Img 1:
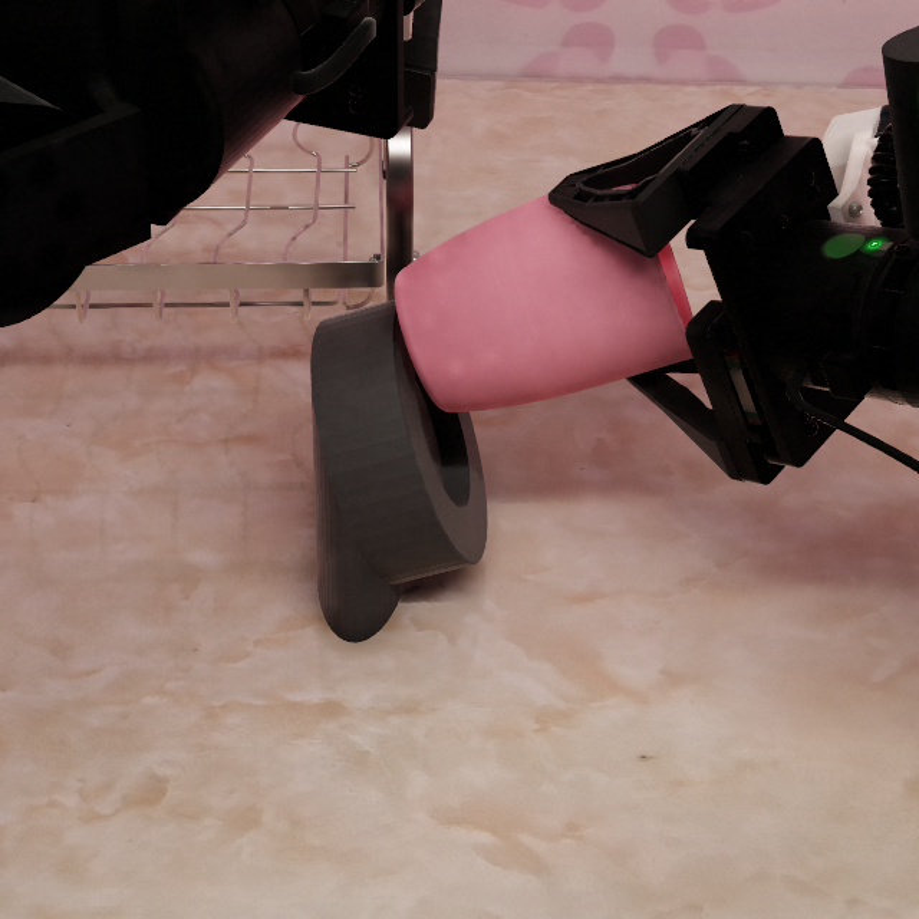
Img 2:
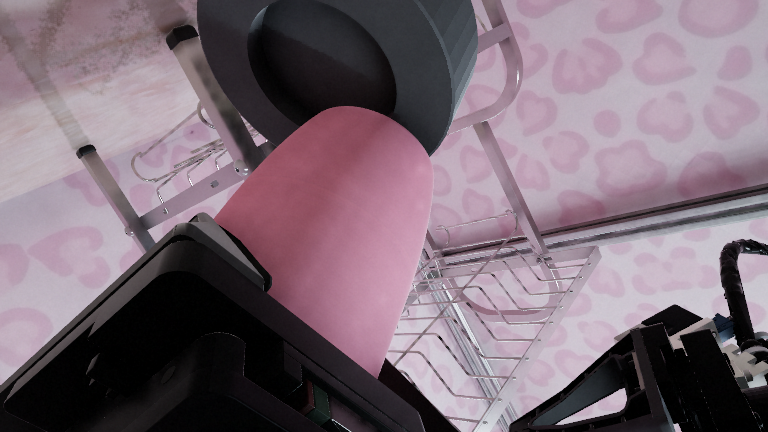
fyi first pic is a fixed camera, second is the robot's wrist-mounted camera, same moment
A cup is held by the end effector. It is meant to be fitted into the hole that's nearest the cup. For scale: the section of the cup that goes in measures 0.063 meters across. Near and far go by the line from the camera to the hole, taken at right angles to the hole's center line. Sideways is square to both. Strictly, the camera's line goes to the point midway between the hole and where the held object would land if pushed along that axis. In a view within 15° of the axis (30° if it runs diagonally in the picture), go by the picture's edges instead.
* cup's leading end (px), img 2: [372, 155]

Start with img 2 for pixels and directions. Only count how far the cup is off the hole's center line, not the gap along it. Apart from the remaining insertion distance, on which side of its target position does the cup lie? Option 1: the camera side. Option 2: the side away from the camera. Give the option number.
2
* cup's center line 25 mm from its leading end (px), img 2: [348, 198]
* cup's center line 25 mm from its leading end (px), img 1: [478, 323]

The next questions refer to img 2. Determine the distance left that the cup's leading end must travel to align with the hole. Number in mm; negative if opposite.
35

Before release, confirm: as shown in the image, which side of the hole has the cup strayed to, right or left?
Right
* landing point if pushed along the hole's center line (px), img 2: [375, 149]
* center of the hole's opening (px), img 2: [320, 77]
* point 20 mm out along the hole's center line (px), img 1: [490, 417]
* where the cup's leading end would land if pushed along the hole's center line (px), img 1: [410, 346]
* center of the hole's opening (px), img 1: [443, 429]
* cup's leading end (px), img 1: [418, 344]
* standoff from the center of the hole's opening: 4 mm
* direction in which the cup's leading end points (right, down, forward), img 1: [-0.93, 0.31, 0.19]
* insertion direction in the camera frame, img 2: [0.35, -0.72, 0.59]

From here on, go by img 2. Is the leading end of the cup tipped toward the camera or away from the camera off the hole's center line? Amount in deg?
toward, 4 degrees

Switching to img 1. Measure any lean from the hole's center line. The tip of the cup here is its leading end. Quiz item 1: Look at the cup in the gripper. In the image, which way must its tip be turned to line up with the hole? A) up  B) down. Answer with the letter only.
A

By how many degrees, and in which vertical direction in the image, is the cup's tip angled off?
4° down

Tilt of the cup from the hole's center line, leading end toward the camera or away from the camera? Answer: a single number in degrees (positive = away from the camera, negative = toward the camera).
-2
